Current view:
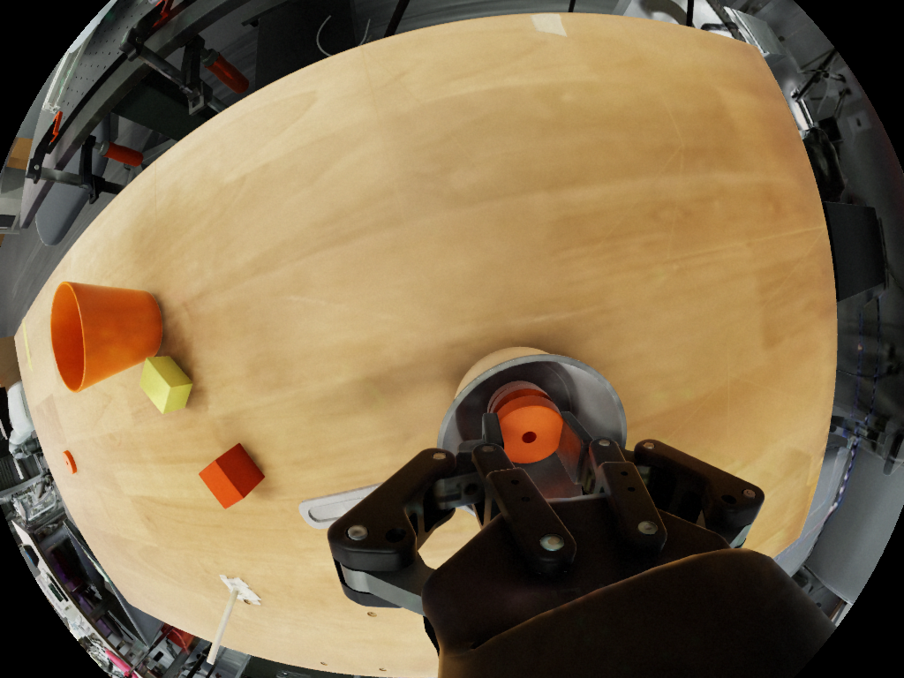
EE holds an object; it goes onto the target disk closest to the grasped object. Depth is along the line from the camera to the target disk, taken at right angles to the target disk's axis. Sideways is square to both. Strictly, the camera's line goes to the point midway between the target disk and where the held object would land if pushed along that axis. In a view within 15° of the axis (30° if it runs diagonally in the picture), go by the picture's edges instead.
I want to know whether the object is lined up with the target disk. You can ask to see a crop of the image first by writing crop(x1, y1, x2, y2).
crop(460, 360, 590, 490)
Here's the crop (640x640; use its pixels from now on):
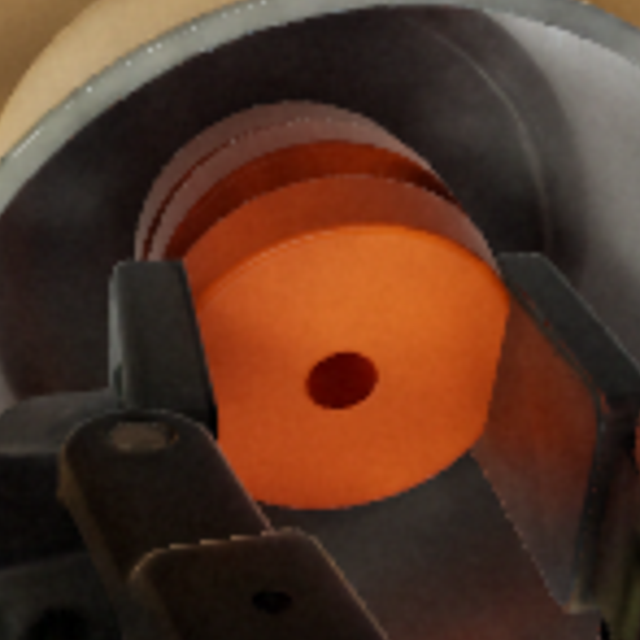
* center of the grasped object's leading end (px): (329, 320)
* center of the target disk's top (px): (322, 305)
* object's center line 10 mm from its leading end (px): (345, 378)
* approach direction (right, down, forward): [0.03, -0.13, 0.99]
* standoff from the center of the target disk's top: 4.7 mm
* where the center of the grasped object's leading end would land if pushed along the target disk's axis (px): (321, 304)

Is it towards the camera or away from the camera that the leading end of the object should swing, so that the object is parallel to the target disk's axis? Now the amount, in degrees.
away, 12 degrees

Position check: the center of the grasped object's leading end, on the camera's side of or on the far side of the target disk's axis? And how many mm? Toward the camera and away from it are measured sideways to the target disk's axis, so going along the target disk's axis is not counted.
camera's side, 0.2 mm
